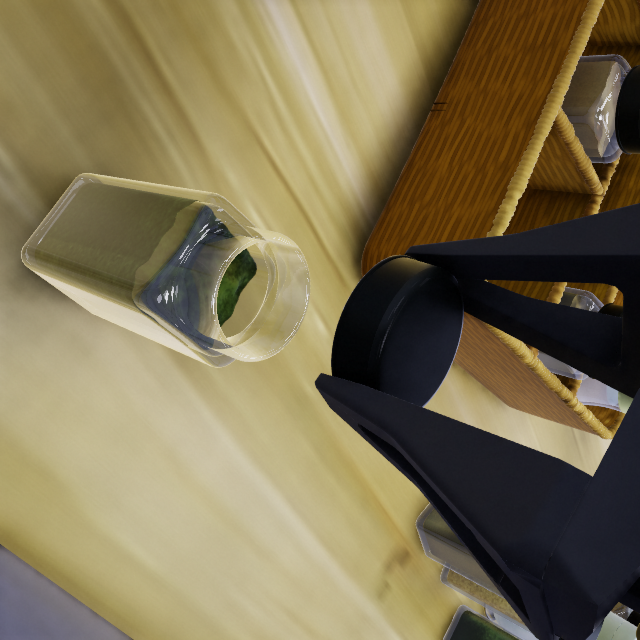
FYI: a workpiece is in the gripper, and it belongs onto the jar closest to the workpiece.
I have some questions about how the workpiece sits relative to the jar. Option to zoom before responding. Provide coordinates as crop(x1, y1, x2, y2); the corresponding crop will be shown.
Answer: crop(120, 150, 500, 530)
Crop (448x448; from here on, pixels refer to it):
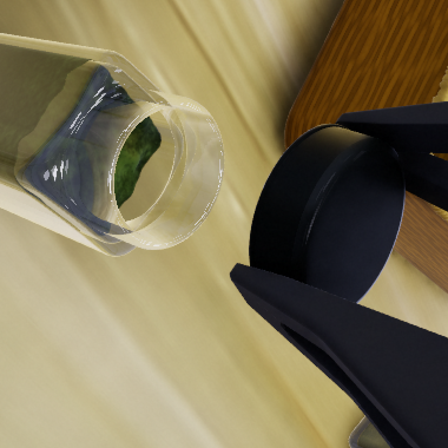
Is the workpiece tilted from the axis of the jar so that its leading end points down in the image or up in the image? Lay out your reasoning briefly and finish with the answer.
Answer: Leading end at x=308, y=214
10 mm back along its center line: x=344, y=228
If it were straight, that would be at x=343, y=224
The difference has a component of 3.2 px down in the image
At about 4.46 px/mm, that's 3.2 / 4.46 = 0.7 mm
Its tail end leans asin(0.7 / 10) = 4° that way, so its leading end points up in the image
Answer: Up
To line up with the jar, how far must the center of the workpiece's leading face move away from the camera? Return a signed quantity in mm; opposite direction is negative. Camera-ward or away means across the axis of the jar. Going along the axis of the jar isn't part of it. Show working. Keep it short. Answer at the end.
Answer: Leading end at x=308, y=214, jar at x=171, y=174
Gap along the axis ≈ 28.5 mm
Pushed straight on, it lands at x=223, y=189
Its miss has a component of 54.7 px away from the camera
Scale that way ≈ 2.9 px/mm
Offset = 54.7 / 2.9 = 18.9 mm
Answer: -18.9
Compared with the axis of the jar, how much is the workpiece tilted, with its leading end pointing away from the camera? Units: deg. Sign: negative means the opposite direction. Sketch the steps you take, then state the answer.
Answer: If it were straight, the workpiece would be seen about 52° from end-on
It's seen about 59° from end-on
Its tail end leans 59 - 52 = 7° away from the camera, so its leading end points toward the camera
Answer: -7
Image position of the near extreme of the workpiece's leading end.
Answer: x=256, y=200
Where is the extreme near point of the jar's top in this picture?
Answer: x=110, y=156
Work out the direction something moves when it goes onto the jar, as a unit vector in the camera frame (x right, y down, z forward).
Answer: [-0.70, -0.21, 0.68]
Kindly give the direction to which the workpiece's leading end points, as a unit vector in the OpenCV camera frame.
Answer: [-0.75, -0.30, 0.59]
